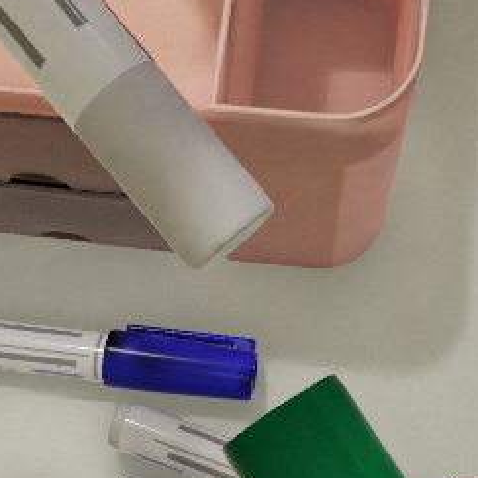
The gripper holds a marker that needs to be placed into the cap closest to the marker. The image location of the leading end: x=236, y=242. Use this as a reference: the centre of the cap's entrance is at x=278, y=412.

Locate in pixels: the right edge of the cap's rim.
x=330, y=378
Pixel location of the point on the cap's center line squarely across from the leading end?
x=179, y=266
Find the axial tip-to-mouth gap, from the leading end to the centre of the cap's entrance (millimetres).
21.2 mm
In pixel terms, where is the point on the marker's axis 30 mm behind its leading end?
x=85, y=62
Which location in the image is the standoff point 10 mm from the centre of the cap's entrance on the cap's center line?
x=231, y=342
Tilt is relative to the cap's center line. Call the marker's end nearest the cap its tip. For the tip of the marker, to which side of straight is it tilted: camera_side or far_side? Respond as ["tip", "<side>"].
["tip", "far_side"]
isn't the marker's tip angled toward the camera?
no
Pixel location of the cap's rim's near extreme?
x=273, y=409
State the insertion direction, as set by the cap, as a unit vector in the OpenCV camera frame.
[0.54, 0.82, -0.18]
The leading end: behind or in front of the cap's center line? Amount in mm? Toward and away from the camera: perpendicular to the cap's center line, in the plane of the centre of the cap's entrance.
Hard to tell from this view: somewhere between 0.0 mm and 11.0 mm behind. A closer look or another angle would help.
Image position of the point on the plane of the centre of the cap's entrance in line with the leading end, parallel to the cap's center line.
x=332, y=381
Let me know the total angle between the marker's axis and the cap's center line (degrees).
9.7 degrees
